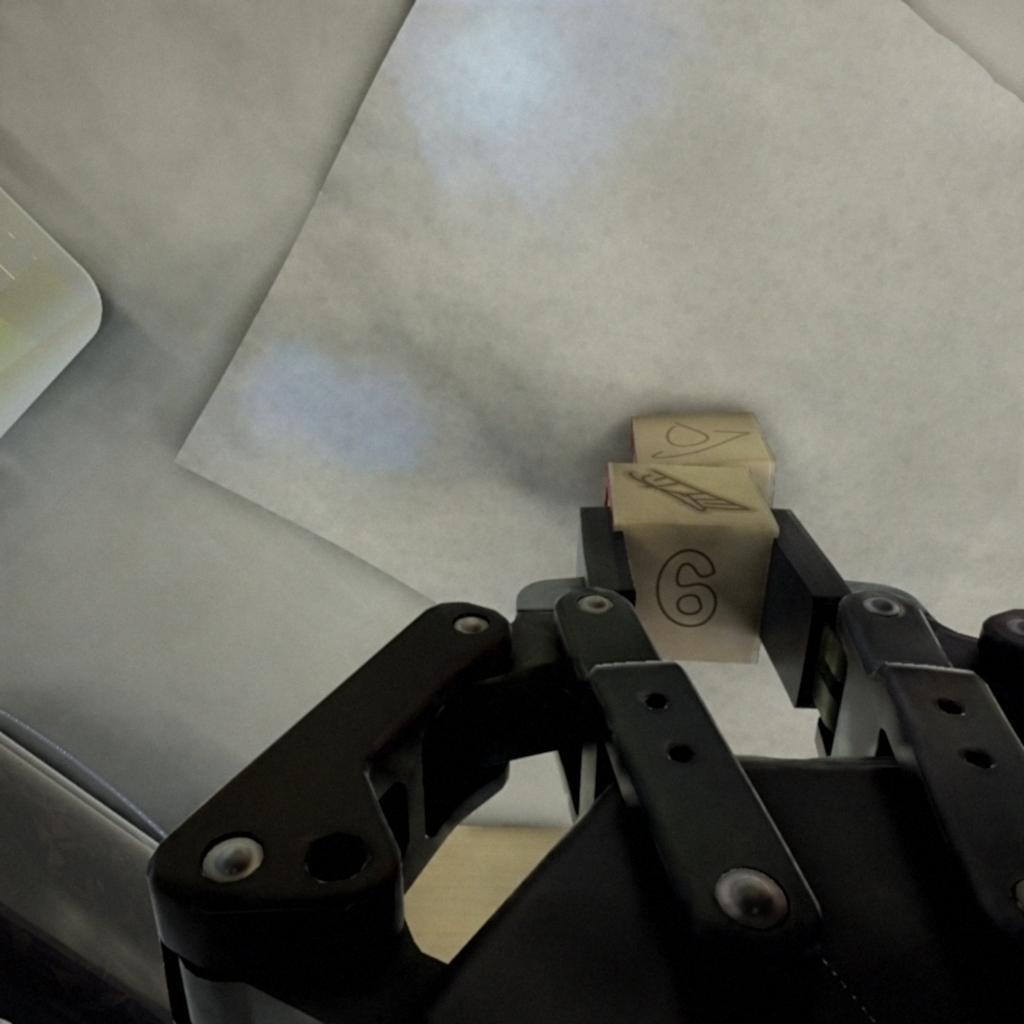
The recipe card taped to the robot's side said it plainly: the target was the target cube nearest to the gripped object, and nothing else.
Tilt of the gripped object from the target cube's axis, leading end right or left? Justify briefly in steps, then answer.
Leading end at (670, 527)
20 mm back along its center line: (681, 571)
If it were straight, that would be at (679, 576)
The difference has a component of 3.2 px right
At about 5.15 px/mm, that's 3.2 / 5.15 = 0.6 mm
Its tail end leans asin(0.6 / 20) = 2° that way, so its leading end points left
Answer: left

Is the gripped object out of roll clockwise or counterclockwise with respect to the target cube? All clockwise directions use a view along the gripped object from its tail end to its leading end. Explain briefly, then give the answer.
Across its leading end, its midline runs from (602, 524) to (739, 530)
Matched to the target cube, that would run from (602, 529) to (739, 525)
So it's rolled about 5° clockwise
Answer: clockwise

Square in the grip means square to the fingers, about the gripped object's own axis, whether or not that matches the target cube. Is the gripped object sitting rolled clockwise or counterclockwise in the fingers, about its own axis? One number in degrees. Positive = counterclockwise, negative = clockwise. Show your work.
Across its leading end, its midline runs from (602, 524) to (739, 530)
Square in the fingers, that would run from (602, 524) to (739, 529)
So it's rolled about 1° clockwise
Answer: -1

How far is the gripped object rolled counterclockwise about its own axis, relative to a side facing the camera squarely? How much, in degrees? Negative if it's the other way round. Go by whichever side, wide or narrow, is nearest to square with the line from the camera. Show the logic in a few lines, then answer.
Across its leading end, its midline runs from (602, 524) to (739, 530)
Square to the camera, that would run from (604, 542) to (738, 511)
So it's rolled about 18° clockwise
Answer: -18

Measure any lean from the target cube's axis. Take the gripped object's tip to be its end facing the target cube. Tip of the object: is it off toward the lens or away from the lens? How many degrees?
Away from the lens, 3°

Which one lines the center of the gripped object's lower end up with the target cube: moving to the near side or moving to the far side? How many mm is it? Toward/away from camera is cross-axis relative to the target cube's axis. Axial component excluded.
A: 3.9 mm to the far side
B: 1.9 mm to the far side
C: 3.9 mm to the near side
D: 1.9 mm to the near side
A

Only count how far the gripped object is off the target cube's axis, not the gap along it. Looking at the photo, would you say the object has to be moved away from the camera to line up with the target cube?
Yes

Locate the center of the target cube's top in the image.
(703, 523)

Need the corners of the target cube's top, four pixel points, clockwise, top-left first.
(636, 464), (777, 460), (766, 577), (636, 579)

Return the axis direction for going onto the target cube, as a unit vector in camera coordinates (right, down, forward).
[0.08, -0.48, 0.88]

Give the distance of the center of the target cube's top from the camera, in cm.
19.4 cm

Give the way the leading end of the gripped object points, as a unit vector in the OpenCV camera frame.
[0.06, -0.42, 0.91]

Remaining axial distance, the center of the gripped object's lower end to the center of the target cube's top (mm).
5.6 mm

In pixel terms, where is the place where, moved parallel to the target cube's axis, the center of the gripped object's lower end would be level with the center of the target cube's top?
(668, 514)

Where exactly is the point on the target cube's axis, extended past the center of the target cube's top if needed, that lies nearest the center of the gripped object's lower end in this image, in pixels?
(706, 535)
